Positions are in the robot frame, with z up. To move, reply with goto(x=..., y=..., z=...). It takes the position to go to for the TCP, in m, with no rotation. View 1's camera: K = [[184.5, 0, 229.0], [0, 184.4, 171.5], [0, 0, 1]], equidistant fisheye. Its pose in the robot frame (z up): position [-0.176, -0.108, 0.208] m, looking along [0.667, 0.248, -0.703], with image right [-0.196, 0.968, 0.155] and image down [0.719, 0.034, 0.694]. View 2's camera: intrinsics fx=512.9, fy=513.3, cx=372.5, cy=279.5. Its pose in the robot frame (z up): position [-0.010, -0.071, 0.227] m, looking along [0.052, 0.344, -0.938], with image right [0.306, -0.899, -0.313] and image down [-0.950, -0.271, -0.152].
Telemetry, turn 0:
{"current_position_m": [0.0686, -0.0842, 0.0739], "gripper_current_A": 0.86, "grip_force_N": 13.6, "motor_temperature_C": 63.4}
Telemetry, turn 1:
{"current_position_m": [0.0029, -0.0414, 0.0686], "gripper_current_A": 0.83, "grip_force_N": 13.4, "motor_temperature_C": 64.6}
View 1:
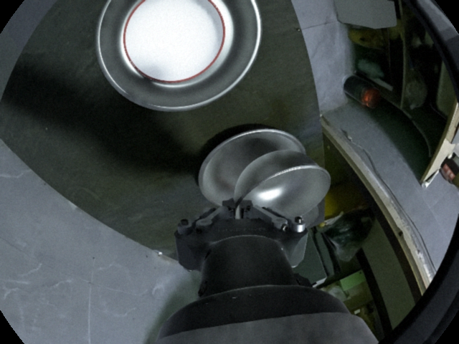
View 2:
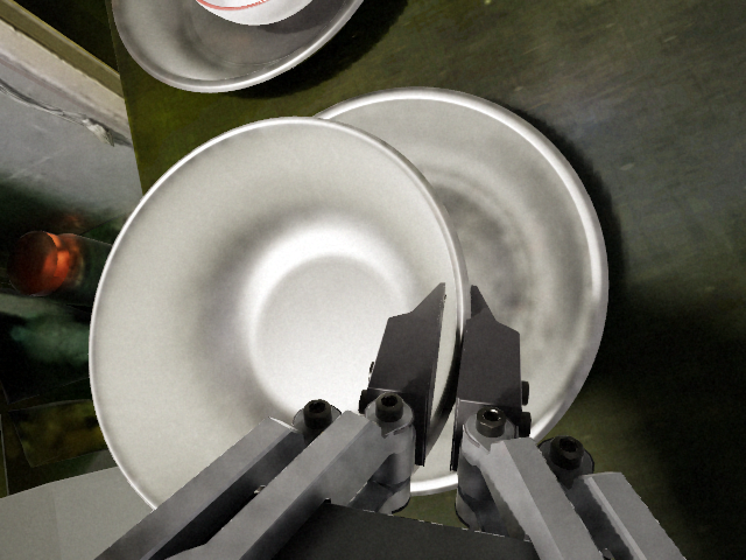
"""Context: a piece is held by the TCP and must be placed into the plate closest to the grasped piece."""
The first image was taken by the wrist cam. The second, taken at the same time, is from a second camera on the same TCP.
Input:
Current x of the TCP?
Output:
0.0029
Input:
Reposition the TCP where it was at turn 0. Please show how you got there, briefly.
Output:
Now at [0.0029, -0.0414, 0.0686]
Move by [0.0657, -0.0428, 0.0053]
x: 0.0029 + 0.0657 = 0.0686
y: -0.0414 - 0.0428 = -0.0842
z: 0.0686 + 0.0053 = 0.0739
Answer: goto(x=0.0686, y=-0.0842, z=0.0739)
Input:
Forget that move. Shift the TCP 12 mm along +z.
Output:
goto(x=0.0029, y=-0.0414, z=0.0806)
